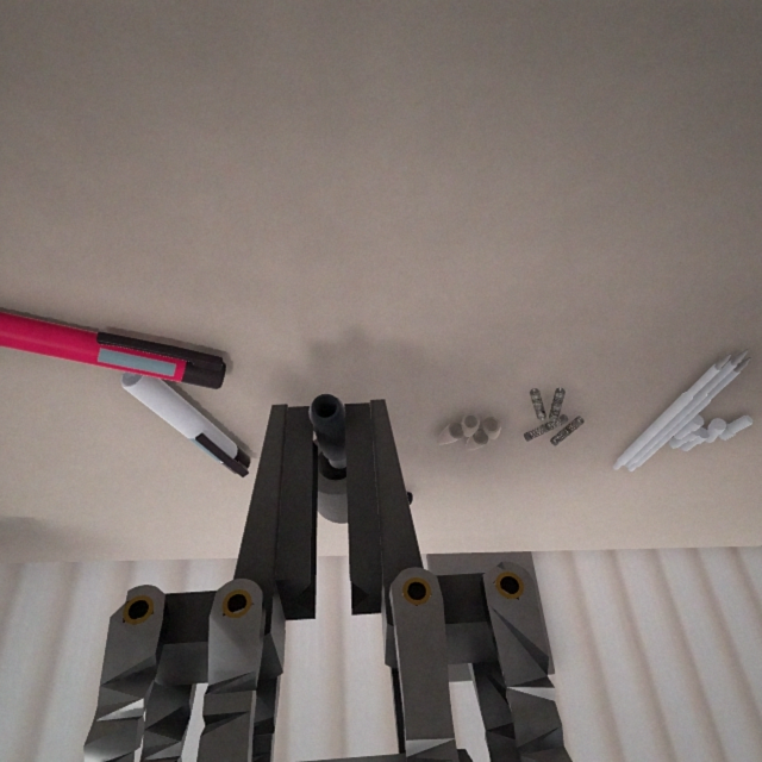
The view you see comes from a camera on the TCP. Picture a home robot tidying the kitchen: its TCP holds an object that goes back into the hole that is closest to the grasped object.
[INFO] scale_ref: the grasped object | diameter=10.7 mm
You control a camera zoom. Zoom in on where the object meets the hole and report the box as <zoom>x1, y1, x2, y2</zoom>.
<zoom>230, 380, 430, 580</zoom>
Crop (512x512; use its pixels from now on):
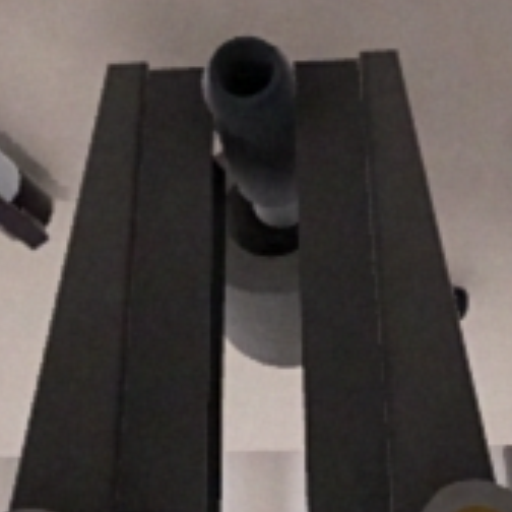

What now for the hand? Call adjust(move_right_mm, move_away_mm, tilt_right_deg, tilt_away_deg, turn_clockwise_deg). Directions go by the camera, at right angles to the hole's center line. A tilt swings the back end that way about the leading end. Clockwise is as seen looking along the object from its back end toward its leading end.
adjust(-1.6, 9.5, 1, 9, 0)

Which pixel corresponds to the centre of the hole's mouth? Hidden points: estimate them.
[273, 209]

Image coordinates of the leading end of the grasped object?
[282, 199]

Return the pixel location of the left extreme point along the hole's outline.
[223, 221]

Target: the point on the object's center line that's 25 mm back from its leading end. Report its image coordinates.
[266, 144]

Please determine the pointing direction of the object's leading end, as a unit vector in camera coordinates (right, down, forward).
[0.01, 0.41, 0.91]

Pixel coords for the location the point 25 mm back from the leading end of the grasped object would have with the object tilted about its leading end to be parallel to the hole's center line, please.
[264, 114]

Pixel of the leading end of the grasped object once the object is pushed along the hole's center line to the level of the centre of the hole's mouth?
[295, 261]

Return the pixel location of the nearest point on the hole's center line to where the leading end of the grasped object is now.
[258, 144]
